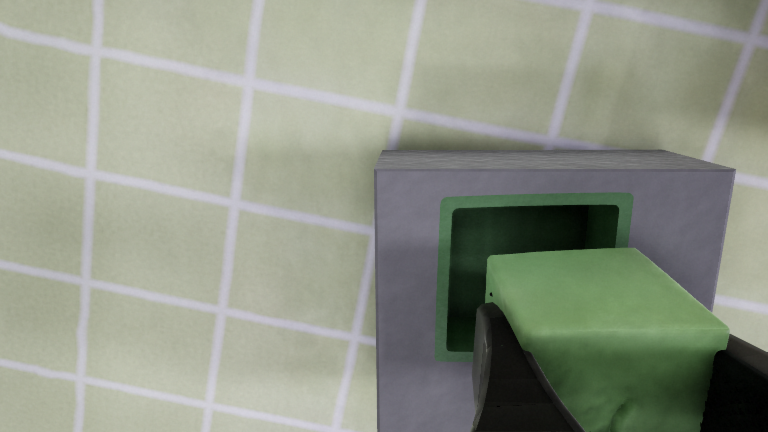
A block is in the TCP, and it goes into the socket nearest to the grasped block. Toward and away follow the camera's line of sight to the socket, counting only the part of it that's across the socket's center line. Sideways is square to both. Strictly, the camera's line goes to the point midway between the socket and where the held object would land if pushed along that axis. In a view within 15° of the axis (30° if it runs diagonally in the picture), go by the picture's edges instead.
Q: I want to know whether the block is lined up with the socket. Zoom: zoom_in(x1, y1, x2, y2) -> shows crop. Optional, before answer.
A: zoom_in(388, 52, 768, 432)
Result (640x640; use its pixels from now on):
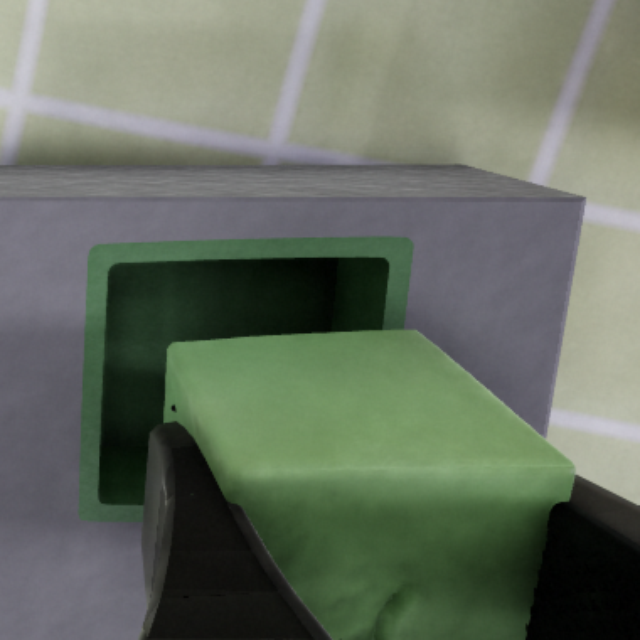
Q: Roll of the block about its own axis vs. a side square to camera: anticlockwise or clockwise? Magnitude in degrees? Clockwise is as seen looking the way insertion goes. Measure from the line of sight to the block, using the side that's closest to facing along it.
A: 34° clockwise
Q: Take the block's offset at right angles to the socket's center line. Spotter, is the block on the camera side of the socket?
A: No
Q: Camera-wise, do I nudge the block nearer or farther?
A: nearer
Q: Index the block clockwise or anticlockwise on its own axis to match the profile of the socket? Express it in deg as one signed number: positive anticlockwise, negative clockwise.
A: -1
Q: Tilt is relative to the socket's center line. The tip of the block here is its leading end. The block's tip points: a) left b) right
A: a
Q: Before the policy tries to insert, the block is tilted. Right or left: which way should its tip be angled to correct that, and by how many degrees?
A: Right, 2 degrees
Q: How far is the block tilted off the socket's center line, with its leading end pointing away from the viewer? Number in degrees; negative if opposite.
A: -4
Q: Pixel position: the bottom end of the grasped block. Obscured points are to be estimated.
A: (283, 445)
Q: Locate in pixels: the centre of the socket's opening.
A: (237, 386)
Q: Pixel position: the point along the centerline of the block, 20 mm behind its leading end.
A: (337, 524)
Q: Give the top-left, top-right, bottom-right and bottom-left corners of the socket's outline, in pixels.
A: (104, 255), (390, 257), (362, 509), (98, 504)
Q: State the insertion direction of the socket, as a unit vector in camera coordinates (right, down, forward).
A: [0.05, -0.25, 0.97]
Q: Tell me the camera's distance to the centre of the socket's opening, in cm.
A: 13.5 cm
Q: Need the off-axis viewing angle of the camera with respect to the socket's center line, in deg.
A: 25
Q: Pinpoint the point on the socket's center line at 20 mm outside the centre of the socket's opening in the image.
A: (271, 445)
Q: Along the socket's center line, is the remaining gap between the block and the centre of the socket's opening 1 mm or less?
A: No
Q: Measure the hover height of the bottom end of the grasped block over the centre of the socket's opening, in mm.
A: 6.3
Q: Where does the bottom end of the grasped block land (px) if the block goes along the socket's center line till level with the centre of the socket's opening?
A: (272, 427)
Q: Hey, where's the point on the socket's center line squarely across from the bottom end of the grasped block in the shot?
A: (246, 403)
